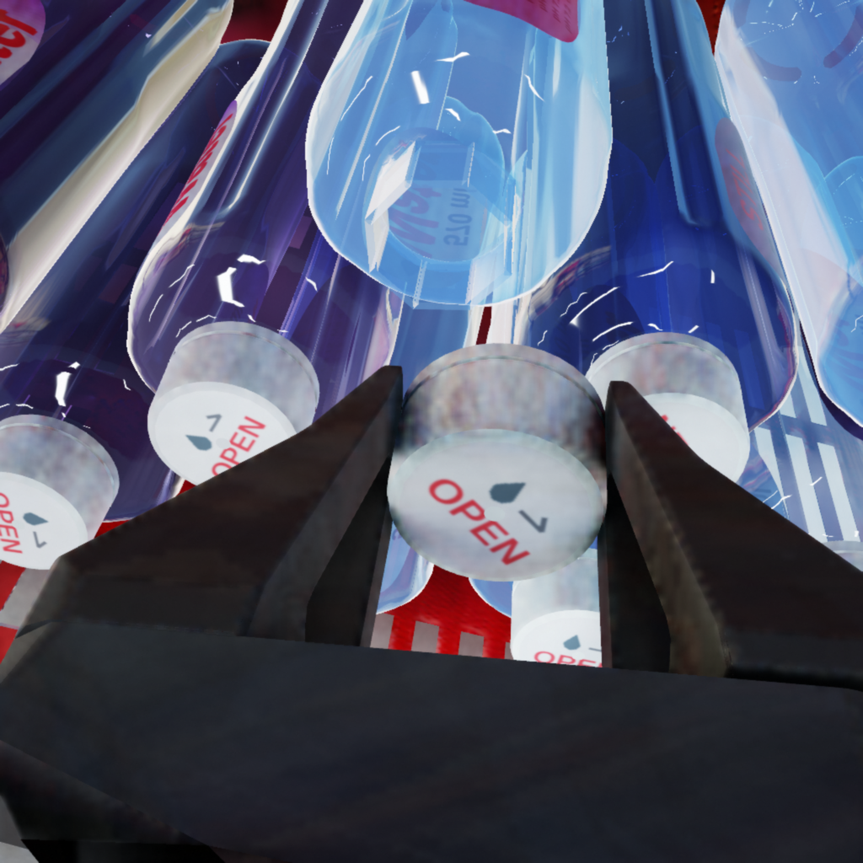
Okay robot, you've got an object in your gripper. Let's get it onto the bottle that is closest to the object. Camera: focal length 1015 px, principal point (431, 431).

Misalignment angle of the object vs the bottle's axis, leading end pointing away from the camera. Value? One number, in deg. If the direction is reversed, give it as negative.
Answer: -1

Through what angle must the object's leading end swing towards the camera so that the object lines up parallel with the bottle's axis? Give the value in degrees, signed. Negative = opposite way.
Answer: -1

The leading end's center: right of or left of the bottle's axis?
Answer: right

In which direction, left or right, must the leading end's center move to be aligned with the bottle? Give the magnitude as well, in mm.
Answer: left, 14 mm

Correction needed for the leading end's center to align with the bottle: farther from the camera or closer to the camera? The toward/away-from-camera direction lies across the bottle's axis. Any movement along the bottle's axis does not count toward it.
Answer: closer

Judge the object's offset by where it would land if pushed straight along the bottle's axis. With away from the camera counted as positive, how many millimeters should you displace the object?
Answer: -13 mm

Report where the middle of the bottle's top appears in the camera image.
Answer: (438, 248)

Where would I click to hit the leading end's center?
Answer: (502, 424)

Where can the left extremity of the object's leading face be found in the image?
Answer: (400, 411)

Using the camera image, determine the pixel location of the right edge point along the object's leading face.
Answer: (604, 438)

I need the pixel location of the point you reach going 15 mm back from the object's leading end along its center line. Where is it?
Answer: (496, 491)

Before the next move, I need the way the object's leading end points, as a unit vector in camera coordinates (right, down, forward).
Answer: [0.11, -0.65, 0.75]

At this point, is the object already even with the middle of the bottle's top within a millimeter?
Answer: no

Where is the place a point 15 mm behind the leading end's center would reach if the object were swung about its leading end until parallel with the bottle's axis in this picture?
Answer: (497, 490)

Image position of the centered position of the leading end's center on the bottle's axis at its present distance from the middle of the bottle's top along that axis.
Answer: (419, 347)

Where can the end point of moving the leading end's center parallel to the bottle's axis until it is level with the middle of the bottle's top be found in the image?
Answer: (510, 320)
